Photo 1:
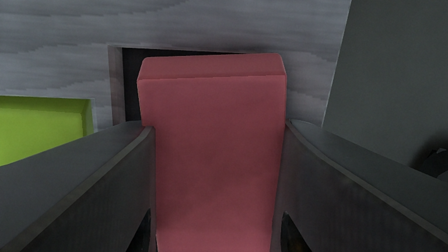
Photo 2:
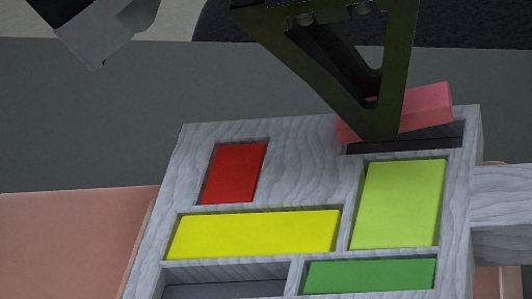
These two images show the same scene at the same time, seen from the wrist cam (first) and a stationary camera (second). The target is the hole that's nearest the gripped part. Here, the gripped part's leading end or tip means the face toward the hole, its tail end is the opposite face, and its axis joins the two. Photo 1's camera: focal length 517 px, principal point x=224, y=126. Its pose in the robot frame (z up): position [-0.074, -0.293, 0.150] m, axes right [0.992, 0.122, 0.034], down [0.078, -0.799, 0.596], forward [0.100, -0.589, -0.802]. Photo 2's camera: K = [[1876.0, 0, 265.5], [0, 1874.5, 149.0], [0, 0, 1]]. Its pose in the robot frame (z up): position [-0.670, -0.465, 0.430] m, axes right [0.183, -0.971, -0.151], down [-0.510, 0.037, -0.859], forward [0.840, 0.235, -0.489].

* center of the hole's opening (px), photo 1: x=185, y=174
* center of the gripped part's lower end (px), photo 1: x=217, y=180
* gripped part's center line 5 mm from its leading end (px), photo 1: x=217, y=200
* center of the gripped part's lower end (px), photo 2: x=396, y=121
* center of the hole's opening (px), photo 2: x=402, y=135
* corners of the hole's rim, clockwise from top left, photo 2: x=344, y=125, x=465, y=117, x=462, y=147, x=338, y=154
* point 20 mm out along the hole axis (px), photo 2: x=395, y=89
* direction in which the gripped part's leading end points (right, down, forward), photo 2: [0.26, 0.83, 0.49]
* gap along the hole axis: 3.5 mm
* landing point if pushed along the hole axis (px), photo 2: x=397, y=129
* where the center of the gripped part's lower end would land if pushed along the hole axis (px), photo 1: x=216, y=165

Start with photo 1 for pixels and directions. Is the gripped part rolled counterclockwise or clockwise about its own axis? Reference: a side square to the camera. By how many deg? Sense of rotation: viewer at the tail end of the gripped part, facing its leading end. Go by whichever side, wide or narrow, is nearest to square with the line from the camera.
counterclockwise, 2 deg

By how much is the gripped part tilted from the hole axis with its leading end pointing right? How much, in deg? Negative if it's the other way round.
1

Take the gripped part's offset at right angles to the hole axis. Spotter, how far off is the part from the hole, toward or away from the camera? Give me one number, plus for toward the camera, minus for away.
+2.0 mm

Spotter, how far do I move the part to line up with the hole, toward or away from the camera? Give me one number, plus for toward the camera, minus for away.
-2.0 mm

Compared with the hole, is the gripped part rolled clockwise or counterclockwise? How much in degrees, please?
counterclockwise, 6 deg

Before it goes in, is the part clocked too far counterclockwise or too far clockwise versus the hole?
counterclockwise

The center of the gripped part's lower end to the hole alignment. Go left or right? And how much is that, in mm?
left, 5.1 mm

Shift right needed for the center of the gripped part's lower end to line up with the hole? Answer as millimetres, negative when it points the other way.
-5.1

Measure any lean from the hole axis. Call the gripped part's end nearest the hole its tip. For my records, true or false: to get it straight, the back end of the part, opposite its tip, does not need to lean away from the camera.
False

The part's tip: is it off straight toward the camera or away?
Away, by 6°.

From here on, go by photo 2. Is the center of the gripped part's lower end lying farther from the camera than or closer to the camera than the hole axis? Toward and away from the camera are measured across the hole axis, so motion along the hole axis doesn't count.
farther

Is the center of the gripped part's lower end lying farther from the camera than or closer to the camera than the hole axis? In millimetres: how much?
farther, 5.2 mm
